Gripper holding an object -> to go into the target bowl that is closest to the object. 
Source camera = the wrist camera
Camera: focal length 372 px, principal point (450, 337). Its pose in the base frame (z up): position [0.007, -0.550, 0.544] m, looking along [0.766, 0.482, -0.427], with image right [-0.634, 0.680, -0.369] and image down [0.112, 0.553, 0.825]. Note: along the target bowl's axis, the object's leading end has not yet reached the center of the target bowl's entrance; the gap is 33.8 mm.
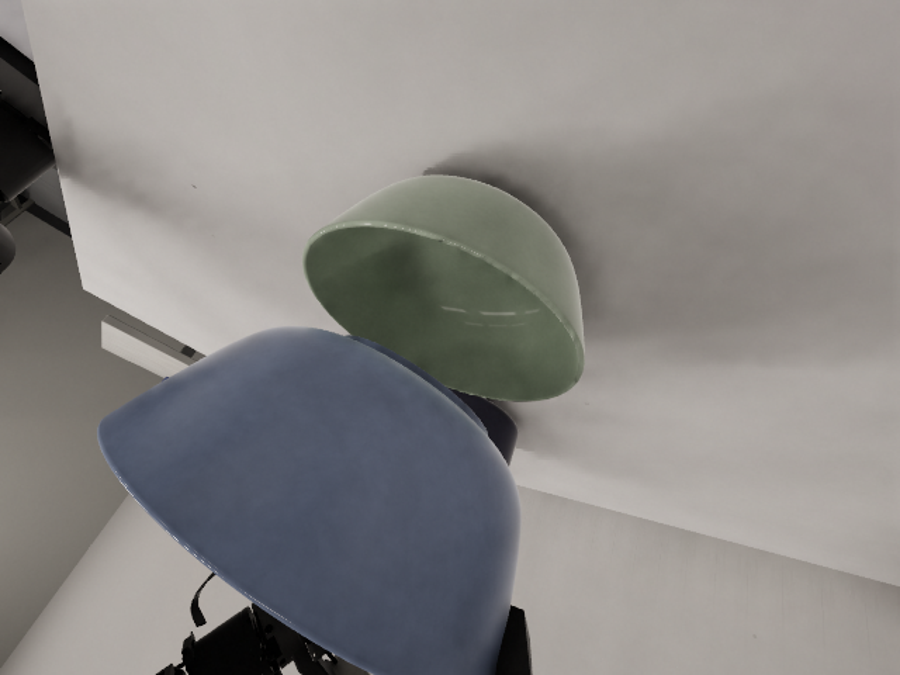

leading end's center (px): (412, 391)

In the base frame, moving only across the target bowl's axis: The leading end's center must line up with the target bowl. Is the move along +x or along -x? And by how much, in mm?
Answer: 16 mm +x
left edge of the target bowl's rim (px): (306, 275)

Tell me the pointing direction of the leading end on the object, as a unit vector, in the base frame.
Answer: [-0.12, 0.13, -0.98]
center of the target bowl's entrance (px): (434, 334)

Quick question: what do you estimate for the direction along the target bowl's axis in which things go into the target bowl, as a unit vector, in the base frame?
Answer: [0.00, 0.00, -1.00]
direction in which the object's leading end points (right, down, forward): [0.53, -0.76, 0.39]
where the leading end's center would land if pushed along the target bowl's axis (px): (445, 320)
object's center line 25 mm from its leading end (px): (372, 448)
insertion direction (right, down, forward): [0.37, -0.83, 0.43]
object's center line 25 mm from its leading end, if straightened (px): (383, 454)

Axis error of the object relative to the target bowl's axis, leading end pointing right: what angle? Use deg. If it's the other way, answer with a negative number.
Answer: +10

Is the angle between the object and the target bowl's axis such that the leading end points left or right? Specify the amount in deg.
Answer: 10° right

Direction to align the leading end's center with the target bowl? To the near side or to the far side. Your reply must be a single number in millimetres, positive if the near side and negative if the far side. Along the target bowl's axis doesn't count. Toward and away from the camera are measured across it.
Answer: -18

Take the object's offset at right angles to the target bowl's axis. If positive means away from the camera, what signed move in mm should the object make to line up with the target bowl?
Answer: +18 mm

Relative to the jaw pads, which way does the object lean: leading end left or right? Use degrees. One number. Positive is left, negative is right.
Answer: -15
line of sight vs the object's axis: 77°

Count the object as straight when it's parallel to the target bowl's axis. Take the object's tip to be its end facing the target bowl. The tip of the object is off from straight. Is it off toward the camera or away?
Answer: toward
